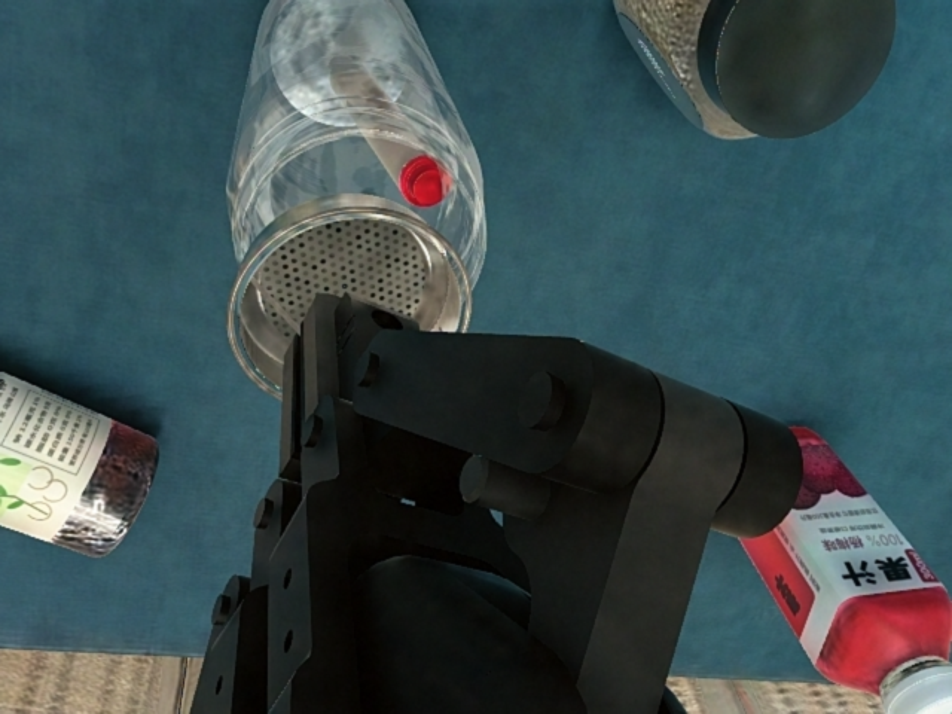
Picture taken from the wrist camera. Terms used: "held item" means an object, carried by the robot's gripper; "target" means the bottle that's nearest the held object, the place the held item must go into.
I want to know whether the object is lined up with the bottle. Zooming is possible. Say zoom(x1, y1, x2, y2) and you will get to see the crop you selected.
zoom(110, 40, 670, 600)
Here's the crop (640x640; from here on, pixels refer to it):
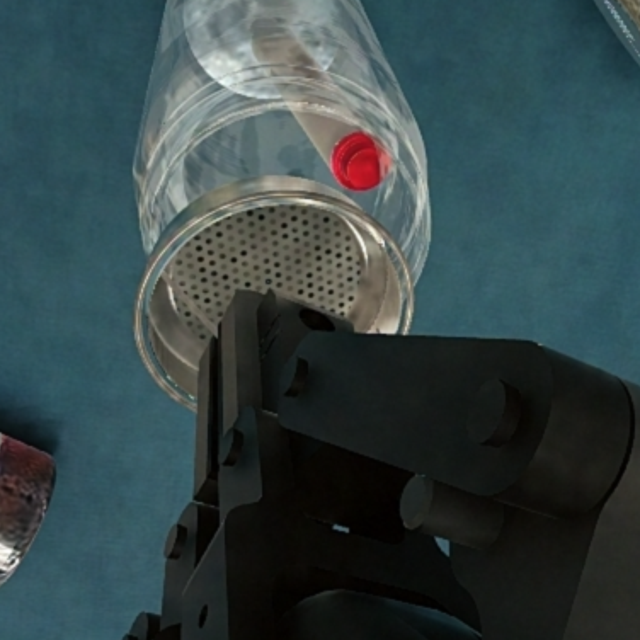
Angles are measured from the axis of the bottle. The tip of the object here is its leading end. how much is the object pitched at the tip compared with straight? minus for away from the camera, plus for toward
+3.5°
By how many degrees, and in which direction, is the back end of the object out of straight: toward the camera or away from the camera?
3.5°, away from the camera
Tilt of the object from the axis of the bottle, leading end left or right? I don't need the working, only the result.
left
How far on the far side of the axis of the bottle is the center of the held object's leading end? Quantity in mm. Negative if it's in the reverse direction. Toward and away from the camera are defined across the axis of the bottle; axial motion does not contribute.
0.8
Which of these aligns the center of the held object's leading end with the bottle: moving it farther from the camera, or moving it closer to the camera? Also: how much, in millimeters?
closer, 0.8 mm
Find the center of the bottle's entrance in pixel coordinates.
(290, 238)
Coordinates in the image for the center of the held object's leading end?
(268, 280)
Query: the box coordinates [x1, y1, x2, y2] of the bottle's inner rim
[157, 110, 418, 346]
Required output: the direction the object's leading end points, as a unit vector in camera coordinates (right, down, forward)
[-0.27, -0.59, 0.76]
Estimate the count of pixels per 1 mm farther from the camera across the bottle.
4.4
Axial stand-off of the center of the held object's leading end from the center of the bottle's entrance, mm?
15.8 mm
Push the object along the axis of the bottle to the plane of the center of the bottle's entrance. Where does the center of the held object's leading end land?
(265, 243)
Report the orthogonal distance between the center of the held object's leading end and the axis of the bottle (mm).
5.2 mm
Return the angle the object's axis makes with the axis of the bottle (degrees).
7.3 degrees
